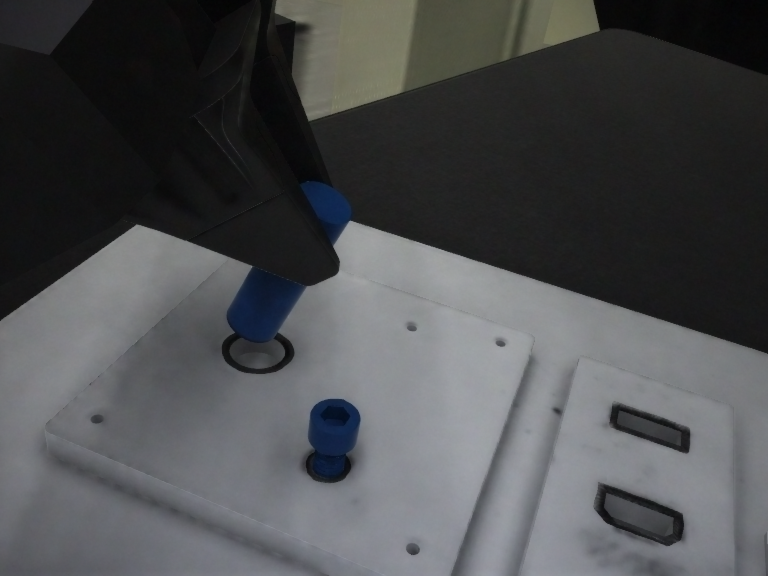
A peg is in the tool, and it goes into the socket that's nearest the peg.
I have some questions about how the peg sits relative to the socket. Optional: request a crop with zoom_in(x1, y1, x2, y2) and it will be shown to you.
zoom_in(100, 160, 410, 470)
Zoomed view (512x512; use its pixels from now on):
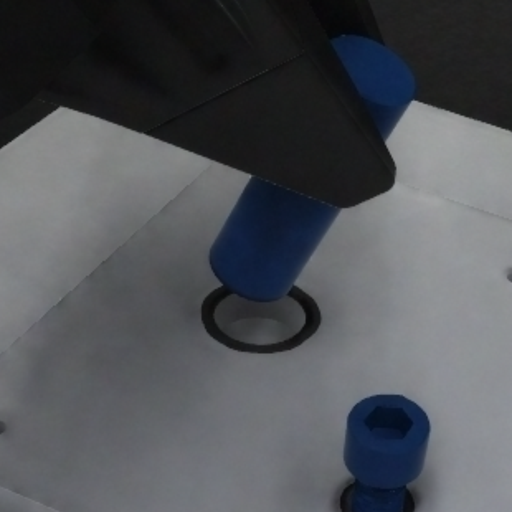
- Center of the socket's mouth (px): [260, 314]
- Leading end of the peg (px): [250, 269]
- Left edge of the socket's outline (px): [213, 312]
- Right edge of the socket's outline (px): [306, 316]
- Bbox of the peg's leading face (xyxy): [207, 235, 291, 304]
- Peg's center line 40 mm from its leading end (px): [347, 110]
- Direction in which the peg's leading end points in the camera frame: [-0.48, 0.66, 0.57]
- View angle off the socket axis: 50°
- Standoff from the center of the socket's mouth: 0.013 m
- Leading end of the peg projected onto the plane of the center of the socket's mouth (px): [247, 324]
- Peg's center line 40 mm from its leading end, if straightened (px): [260, 72]
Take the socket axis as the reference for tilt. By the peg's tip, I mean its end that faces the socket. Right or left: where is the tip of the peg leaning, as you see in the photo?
left
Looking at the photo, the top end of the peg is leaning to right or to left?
right
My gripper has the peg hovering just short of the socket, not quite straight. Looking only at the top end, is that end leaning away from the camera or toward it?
Toward the camera.
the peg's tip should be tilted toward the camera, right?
yes
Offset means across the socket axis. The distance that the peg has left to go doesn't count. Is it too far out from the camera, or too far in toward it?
Too far in toward the camera, 3 mm.
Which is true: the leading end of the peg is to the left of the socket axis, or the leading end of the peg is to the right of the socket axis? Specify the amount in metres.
Left, 0.002 m
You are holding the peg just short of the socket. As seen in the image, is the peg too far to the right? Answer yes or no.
No
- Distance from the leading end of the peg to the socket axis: 0.004 m
